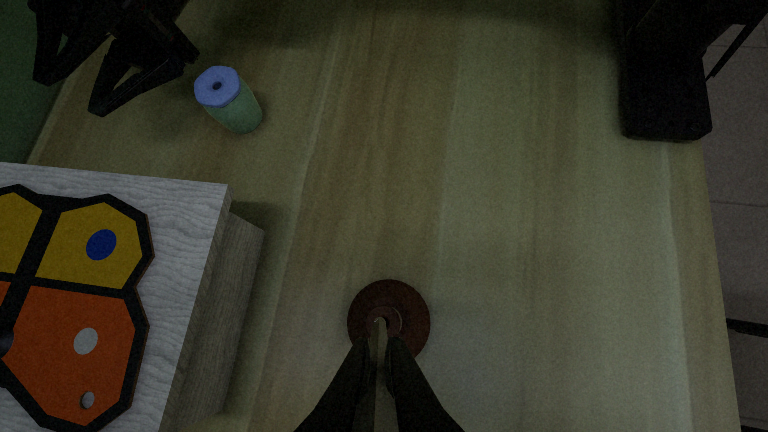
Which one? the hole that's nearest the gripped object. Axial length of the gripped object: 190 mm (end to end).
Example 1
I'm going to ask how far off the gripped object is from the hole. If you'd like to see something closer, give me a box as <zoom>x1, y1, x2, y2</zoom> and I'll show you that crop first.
<zoom>330, 270, 430, 370</zoom>
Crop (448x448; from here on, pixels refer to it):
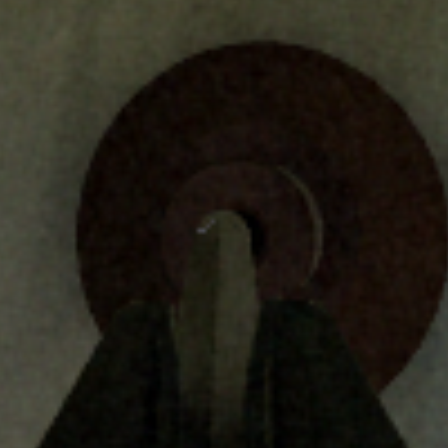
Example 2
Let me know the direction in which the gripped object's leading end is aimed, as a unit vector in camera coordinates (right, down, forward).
[-0.01, 0.20, 0.98]
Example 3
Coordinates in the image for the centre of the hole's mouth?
x=235, y=239
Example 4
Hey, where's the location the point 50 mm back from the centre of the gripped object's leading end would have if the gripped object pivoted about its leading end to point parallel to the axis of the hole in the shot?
x=176, y=244
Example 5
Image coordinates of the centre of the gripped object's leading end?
x=222, y=233
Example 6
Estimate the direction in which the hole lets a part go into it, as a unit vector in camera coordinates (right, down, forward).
[0.08, 0.28, 0.96]
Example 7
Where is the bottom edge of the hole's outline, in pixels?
x=235, y=273
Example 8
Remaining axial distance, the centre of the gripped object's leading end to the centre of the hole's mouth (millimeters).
Unclear when looking along the axis: roughly 20 to 46 mm. A look from the side would settle it.
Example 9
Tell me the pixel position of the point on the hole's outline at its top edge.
x=235, y=205
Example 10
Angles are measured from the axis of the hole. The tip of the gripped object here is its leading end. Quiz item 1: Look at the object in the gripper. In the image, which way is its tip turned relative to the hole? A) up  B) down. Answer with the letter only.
A
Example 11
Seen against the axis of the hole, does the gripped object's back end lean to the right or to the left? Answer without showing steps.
right
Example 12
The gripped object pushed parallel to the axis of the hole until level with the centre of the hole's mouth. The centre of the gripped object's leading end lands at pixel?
x=243, y=228
